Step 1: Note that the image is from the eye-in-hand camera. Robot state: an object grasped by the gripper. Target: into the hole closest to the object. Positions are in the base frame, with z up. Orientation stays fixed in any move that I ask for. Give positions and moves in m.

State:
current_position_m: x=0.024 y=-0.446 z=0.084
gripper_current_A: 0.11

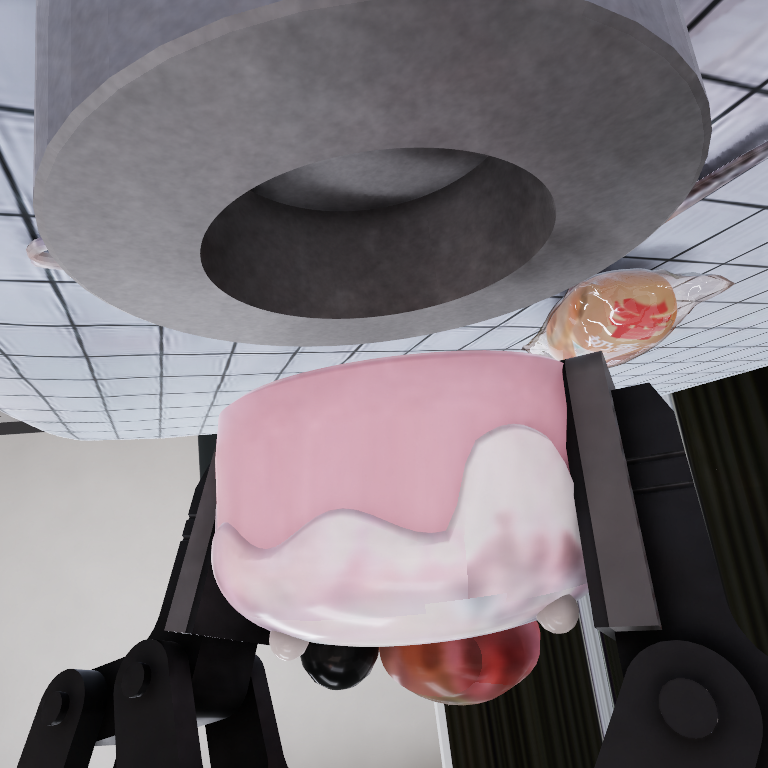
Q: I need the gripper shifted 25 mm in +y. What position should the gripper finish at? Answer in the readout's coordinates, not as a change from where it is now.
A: x=0.024 y=-0.421 z=0.084

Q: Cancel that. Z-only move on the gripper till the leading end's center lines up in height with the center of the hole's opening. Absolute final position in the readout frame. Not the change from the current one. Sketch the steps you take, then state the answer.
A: Now at x=0.024 y=-0.446 z=0.084
Move by x=0.000 y=0.000 z=-0.029
x: 0.024 + 0.000 = 0.024
y: -0.446 + 0.000 = -0.446
z: 0.084 - 0.029 = 0.055
=> x=0.024 y=-0.446 z=0.055
